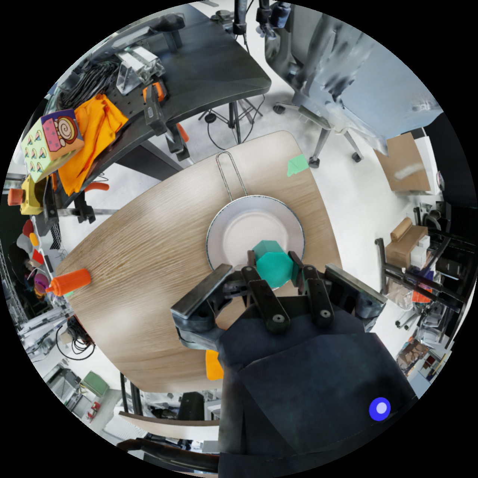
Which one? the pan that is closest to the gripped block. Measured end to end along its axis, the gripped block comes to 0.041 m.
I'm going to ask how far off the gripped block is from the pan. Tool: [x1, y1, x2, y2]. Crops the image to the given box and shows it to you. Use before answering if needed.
[180, 150, 360, 330]
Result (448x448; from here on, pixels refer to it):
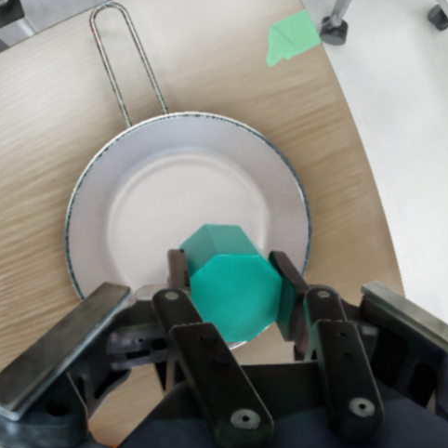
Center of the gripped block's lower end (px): (218, 262)
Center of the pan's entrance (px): (193, 242)
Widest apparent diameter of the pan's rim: 240 px
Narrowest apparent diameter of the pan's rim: 232 px
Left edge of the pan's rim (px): (69, 243)
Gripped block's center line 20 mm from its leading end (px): (225, 278)
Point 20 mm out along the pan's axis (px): (198, 250)
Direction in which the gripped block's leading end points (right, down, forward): [0.02, -0.26, 0.97]
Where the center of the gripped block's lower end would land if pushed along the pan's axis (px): (207, 248)
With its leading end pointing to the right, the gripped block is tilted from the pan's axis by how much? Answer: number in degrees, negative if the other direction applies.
+3
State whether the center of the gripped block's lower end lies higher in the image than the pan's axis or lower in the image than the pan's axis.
Lower
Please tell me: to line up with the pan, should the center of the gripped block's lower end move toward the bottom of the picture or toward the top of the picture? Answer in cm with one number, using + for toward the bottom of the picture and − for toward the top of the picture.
-0.3
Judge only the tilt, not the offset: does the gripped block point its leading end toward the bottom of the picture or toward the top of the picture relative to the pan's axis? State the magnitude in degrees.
7° up
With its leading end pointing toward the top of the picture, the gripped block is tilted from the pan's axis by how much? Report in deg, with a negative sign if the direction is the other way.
+7
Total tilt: 7°
